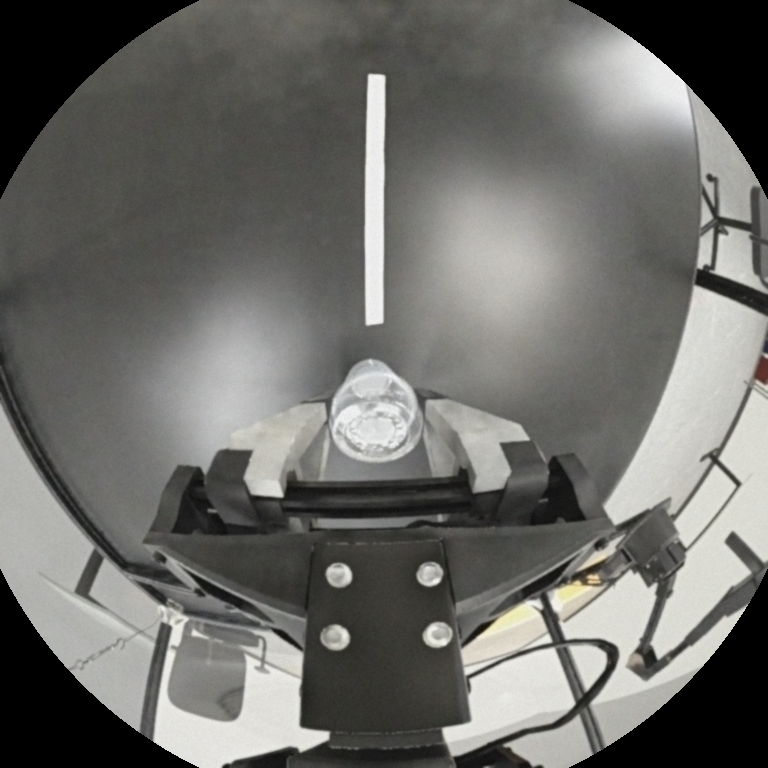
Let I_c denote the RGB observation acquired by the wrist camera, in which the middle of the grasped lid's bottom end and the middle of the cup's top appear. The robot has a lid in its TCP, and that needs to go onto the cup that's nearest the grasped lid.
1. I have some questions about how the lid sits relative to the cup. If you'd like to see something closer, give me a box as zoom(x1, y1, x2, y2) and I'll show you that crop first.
zoom(290, 320, 450, 480)
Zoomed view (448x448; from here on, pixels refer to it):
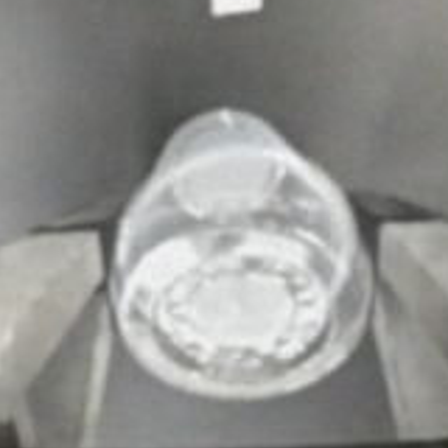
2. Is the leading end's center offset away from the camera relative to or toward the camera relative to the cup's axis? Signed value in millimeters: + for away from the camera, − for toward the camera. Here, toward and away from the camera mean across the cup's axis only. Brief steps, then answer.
Leading end at [241, 291], cup at [237, 255]
Gap along the axis ≈ 4.5 mm
Pushed straight on, it lands at [239, 277]
Its miss has a component of 21.9 px away from the camera
Scale that way ≈ 4.56 px/mm
Offset = 21.9 / 4.56 = 4.8 mm
So: 4.8
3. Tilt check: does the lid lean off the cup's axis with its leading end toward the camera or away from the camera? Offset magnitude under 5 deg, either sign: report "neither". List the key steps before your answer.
If it were straight, the lid would be seen about 36° from end-on
It's seen about 44° from end-on
Its rear end leans 44 - 36 = 8° away from the camera, so its leading end points toward the camera
So: toward
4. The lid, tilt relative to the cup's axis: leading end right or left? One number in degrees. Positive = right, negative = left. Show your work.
Leading end at [241, 291]
10 mm back along its center line: [243, 332]
If it were straight, that would be at [247, 326]
The difference has a component of 4.9 px left
At about 5.92 px/mm, that's 4.9 / 5.92 = 0.8 mm
Its rear end leans asin(0.8 / 10) = 5° that way, so its leading end points right
So: 5
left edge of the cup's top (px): [117, 273]
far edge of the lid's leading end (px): [256, 377]
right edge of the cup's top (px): [357, 237]
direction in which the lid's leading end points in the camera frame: [-0.04, -0.58, 0.81]
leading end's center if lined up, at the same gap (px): [239, 269]
